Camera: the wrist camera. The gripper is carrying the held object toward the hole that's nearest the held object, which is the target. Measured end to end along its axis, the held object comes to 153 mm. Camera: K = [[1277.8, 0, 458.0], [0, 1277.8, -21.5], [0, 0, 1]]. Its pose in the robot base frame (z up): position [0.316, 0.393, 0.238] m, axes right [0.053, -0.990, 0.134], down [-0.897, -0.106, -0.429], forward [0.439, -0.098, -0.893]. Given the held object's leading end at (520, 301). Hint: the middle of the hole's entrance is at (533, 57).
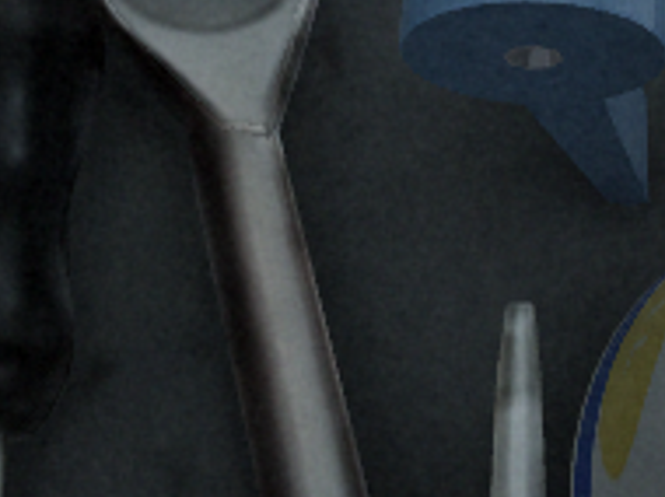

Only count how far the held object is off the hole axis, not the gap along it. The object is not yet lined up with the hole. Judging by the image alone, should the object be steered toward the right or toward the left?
Toward the right
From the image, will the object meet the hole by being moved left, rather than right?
No
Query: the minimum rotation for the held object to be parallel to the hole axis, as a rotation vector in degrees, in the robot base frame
[0, 9, -3]
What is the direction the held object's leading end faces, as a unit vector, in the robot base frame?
[0.99, 0.05, 0.15]
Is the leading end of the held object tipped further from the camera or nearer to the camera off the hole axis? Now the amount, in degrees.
9° nearer
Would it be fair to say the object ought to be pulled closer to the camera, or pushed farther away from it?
pulled
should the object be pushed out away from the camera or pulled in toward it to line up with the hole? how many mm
pulled in toward the camera, 2 mm
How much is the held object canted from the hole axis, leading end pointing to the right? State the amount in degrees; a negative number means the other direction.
-1
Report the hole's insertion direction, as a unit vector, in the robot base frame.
[1.00, 0.00, 0.00]
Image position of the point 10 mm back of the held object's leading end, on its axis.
(519, 379)
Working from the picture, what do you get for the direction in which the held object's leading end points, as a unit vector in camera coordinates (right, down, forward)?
[0.03, -0.96, 0.29]
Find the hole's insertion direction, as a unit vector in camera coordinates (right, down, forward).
[0.05, -0.90, 0.44]
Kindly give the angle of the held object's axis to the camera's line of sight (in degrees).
87
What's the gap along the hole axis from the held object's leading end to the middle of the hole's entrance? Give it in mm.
35 mm
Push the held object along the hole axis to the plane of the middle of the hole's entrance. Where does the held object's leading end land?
(527, 62)
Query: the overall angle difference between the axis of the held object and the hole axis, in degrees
9
